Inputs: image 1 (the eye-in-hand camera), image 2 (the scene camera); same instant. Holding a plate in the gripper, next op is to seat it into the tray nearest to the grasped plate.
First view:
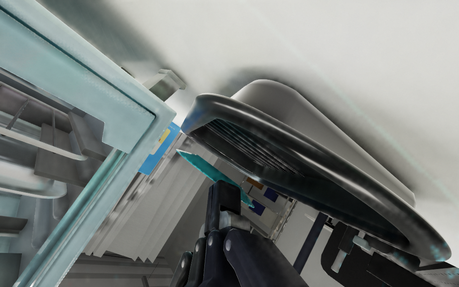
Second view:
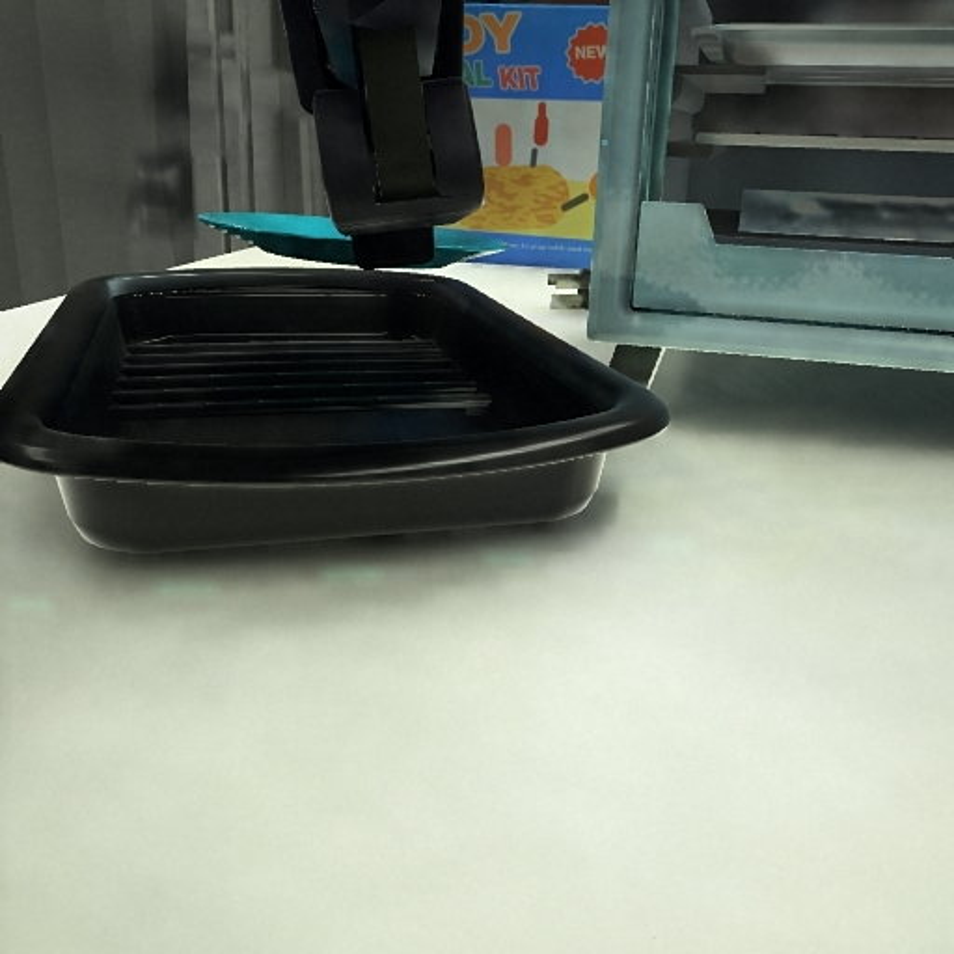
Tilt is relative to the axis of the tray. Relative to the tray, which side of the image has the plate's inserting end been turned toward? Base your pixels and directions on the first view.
Right
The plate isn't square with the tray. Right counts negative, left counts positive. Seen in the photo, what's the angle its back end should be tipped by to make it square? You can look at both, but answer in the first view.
-4.7°
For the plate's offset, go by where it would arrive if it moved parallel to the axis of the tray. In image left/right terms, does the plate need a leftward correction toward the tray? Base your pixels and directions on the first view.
No
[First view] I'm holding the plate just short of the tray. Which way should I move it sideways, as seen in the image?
Right.
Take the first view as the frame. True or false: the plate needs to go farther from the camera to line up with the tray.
False
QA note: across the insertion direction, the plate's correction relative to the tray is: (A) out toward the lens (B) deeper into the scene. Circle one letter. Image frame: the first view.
A
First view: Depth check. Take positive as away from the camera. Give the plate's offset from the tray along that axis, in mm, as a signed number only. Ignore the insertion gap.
+12.8
